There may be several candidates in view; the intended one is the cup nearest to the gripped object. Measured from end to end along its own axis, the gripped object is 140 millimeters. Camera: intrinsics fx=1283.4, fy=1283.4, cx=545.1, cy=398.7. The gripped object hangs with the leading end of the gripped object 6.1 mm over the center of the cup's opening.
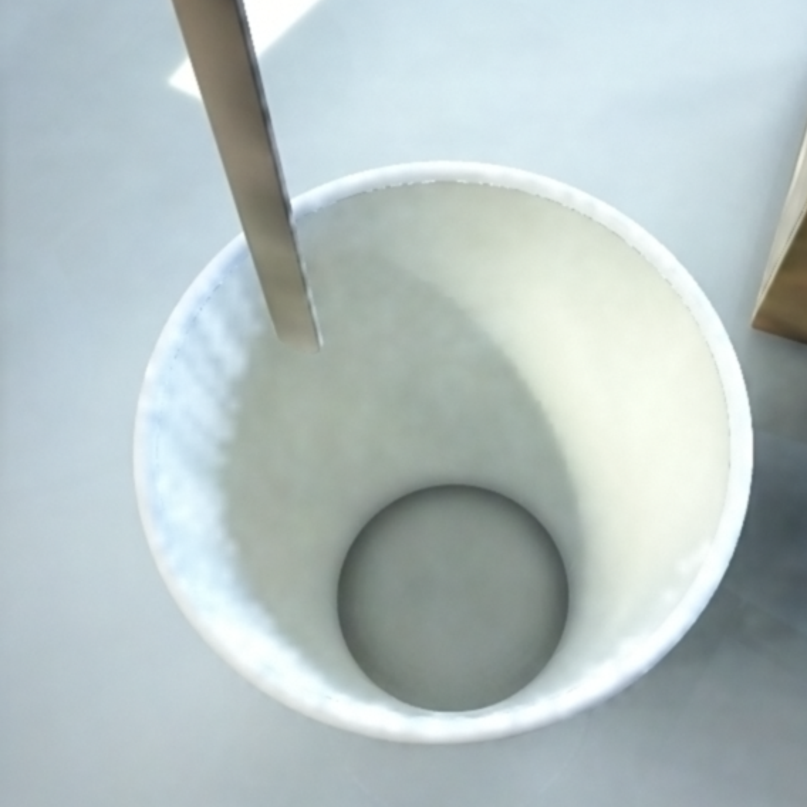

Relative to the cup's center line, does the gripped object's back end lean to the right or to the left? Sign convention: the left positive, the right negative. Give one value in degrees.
-0.4
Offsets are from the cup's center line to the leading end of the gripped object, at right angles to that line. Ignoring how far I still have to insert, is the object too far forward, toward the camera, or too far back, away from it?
It's too far back.
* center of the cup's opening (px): (447, 424)
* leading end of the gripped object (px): (301, 347)
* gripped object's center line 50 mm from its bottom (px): (247, 149)
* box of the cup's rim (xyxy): [151, 172, 733, 721]
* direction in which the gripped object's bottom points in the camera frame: [-0.07, 0.37, 0.93]
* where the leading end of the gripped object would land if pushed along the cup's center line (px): (307, 365)
